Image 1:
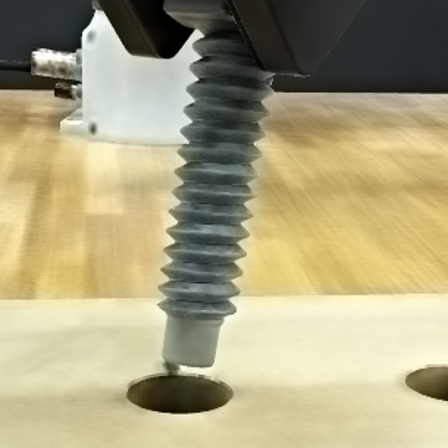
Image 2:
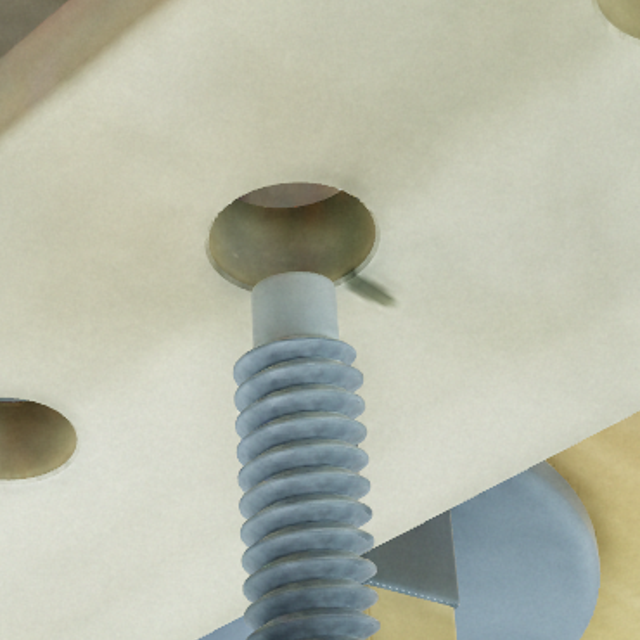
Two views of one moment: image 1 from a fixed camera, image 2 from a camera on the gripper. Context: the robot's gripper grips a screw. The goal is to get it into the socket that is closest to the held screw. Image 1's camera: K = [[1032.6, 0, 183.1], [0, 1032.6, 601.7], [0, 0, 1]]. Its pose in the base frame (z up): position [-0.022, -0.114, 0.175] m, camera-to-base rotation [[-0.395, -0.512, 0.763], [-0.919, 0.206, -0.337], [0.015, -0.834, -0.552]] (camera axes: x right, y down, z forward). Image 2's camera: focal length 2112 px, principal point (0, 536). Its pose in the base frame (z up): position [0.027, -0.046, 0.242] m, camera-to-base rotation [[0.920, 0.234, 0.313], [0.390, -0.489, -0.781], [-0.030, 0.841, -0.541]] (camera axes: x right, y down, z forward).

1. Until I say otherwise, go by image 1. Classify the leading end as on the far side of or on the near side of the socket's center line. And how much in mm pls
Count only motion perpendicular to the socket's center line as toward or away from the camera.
Far side, 1 mm
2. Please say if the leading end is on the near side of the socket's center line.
No
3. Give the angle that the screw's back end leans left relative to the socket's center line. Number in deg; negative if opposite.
-8.1
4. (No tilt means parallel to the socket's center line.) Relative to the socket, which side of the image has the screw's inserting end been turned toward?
Left
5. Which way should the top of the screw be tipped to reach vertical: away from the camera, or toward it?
toward
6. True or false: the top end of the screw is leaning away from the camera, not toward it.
True
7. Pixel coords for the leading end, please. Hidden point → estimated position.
(187, 363)
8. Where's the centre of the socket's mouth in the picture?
(178, 392)
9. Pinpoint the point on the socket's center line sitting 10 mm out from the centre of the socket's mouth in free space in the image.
(179, 321)
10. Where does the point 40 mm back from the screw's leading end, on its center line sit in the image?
(238, 37)
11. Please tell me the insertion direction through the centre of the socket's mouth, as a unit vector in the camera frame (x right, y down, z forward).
[-0.02, 0.83, 0.55]
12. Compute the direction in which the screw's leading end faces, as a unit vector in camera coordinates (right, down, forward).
[-0.16, 0.92, 0.37]
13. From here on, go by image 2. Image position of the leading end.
(293, 287)
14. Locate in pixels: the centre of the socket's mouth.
(292, 240)
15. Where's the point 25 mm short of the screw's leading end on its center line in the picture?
(308, 561)
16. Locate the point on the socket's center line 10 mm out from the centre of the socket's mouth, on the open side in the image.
(297, 331)
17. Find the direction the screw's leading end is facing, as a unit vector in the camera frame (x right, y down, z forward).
[-0.01, -0.95, 0.32]
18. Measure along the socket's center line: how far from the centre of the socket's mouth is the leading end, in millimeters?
4 mm
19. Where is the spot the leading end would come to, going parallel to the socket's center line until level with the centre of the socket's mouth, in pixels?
(291, 254)
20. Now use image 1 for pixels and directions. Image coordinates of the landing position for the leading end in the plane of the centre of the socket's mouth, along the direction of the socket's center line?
(186, 388)
